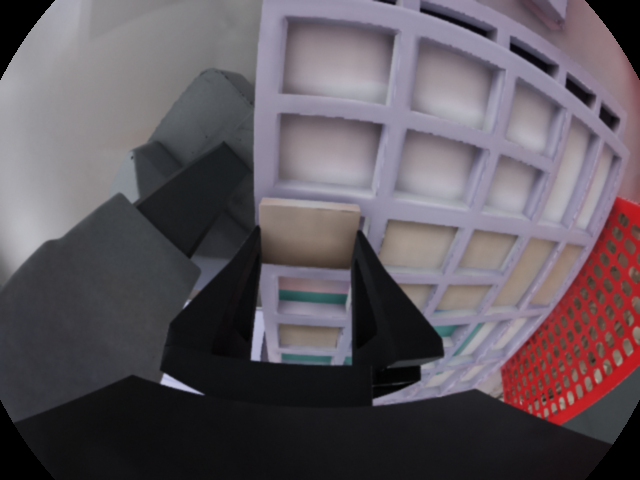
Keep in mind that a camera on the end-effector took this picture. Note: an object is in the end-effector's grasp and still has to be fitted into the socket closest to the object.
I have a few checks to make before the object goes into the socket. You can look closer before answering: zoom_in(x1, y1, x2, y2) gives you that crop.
zoom_in(240, 140, 440, 340)
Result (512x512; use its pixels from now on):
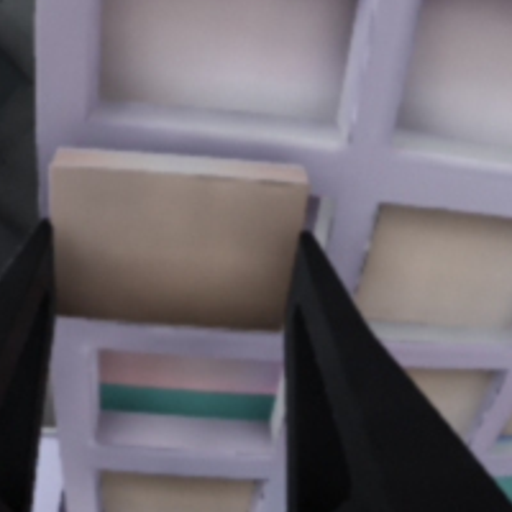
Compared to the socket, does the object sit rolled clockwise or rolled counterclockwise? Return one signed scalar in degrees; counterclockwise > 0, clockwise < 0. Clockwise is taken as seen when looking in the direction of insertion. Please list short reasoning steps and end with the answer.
Across its leading end, its midline runs from (59, 224) to (290, 240)
Matched to the socket, that would run from (59, 223) to (290, 241)
So it's rolled about 0°
=> 0
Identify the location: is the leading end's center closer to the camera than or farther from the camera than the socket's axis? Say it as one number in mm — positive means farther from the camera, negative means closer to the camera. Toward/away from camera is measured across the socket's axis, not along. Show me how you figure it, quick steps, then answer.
Leading end at (175, 232), socket at (204, 263)
Gap along the axis ≈ 3.9 mm
Pushed straight in, it lands at (175, 223)
Its miss has a component of 38.5 px closer to the camera
Scale that way ≈ 3.61 px/mm
Offset = 38.5 / 3.61 = 10.7 mm
=> -10.7
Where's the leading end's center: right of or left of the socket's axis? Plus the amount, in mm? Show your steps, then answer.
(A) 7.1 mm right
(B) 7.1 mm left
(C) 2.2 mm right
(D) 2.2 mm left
Leading end at (175, 232), socket at (204, 263)
Gap along the axis ≈ 3.9 mm
Pushed straight in, it lands at (175, 223)
Its miss has a component of 30.6 px left
Scale that way ≈ 4.28 px/mm
Offset = 30.6 / 4.28 = 7.1 mm
=> B
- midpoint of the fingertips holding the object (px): (174, 241)
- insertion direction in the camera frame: [0.00, -0.55, 0.83]
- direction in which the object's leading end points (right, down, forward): [-0.01, -0.51, 0.86]
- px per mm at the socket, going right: 4.2
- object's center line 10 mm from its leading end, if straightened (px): (172, 257)
